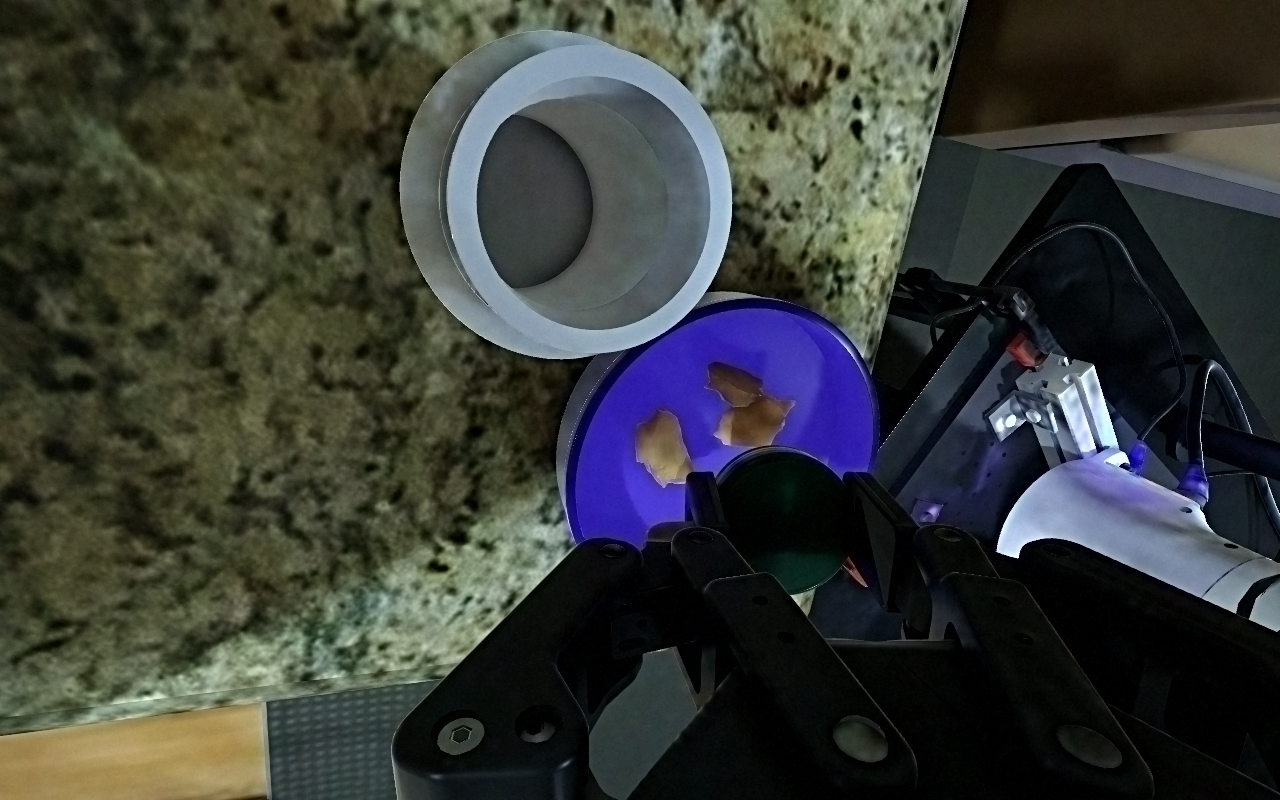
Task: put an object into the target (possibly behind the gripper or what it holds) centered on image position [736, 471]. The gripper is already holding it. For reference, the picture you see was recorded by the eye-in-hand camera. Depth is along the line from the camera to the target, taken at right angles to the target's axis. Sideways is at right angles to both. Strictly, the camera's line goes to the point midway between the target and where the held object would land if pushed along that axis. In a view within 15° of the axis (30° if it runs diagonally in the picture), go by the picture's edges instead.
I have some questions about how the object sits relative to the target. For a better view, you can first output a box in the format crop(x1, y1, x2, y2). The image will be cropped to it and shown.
crop(400, 50, 1010, 660)
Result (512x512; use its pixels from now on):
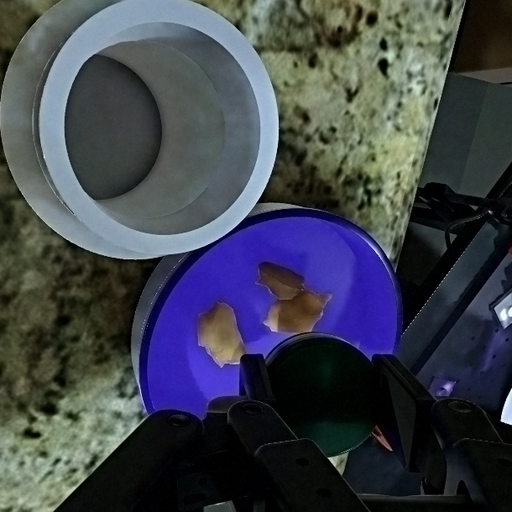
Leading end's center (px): (313, 388)
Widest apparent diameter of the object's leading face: 115 px
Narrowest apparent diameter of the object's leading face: 111 px
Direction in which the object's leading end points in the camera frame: [0.02, -0.07, 1.00]
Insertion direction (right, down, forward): [-0.31, -0.31, 0.90]
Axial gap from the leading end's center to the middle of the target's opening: 27 mm
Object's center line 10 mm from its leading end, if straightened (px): (329, 402)
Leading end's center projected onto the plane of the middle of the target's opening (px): (278, 355)

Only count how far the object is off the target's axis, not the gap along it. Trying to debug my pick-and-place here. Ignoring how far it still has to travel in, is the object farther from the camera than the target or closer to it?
Closer

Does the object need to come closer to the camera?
No.

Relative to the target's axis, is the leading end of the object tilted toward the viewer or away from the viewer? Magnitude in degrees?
Away, 24.3°

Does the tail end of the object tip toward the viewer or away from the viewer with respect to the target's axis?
Toward
